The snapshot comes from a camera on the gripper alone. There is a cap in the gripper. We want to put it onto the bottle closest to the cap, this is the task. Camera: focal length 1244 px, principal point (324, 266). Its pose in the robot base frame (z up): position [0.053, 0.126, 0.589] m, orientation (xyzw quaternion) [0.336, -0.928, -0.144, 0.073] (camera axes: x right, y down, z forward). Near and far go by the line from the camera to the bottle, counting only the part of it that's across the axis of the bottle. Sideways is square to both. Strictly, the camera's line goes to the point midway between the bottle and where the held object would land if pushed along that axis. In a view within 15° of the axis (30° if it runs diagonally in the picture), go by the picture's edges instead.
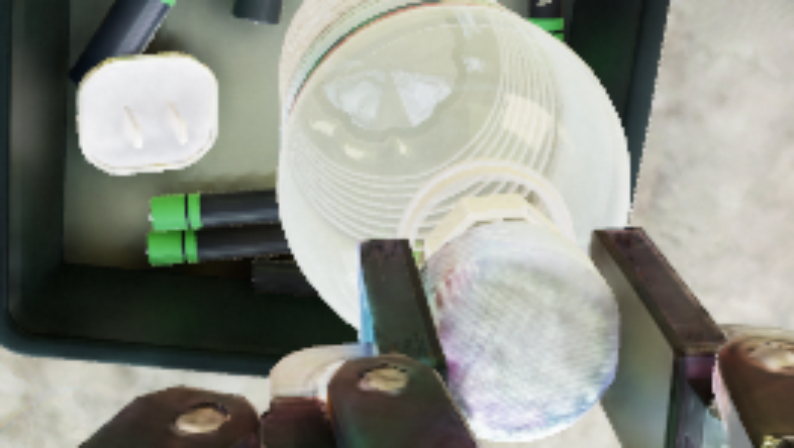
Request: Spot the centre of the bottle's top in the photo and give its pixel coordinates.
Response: (500, 275)
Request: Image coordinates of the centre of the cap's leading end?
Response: (503, 318)
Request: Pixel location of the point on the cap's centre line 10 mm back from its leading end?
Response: (519, 348)
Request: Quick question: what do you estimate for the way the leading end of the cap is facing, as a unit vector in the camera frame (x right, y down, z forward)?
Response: [-0.06, -0.33, 0.94]
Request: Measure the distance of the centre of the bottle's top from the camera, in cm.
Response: 18.4 cm
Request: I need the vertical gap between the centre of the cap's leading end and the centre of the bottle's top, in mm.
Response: 20.0
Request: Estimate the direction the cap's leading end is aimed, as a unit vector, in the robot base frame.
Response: [0.03, 0.00, -1.00]
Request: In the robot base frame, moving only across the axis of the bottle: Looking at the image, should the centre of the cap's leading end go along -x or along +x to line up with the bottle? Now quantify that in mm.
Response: 2.9 mm -x
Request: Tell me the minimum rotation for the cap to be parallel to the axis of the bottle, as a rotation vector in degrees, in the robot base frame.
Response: [0, 1, 0]
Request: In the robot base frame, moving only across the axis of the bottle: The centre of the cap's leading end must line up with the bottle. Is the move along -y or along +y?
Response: -y
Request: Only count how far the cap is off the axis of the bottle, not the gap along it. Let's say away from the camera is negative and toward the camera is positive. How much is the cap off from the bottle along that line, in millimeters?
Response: +2.2 mm
